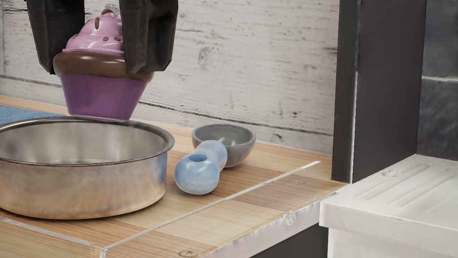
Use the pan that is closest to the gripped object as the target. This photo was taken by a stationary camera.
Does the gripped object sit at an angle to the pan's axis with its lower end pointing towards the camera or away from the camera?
Towards

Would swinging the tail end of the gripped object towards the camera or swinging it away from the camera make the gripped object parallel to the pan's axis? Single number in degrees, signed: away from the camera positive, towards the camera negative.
-16

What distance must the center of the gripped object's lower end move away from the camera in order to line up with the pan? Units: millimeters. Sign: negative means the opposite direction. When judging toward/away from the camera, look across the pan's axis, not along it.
-4.6

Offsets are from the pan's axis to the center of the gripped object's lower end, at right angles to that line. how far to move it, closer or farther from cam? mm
closer, 4.6 mm

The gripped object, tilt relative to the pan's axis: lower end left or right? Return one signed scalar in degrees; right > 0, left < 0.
-7

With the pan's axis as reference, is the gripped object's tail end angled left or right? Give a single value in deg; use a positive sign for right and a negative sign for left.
7

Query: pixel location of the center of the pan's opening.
(77, 140)

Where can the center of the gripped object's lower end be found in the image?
(98, 118)

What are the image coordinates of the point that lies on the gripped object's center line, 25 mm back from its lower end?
(104, 69)

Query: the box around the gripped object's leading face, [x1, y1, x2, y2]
[68, 114, 128, 122]

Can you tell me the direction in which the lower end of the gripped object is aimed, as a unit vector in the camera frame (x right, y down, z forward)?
[-0.10, 0.99, -0.06]

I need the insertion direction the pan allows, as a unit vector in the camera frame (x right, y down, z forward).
[-0.02, 0.97, 0.23]

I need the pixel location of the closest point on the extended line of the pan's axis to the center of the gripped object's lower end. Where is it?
(76, 120)

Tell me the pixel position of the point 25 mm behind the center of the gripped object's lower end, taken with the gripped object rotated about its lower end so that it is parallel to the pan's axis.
(98, 69)

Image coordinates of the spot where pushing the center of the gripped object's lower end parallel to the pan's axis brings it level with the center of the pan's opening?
(98, 138)
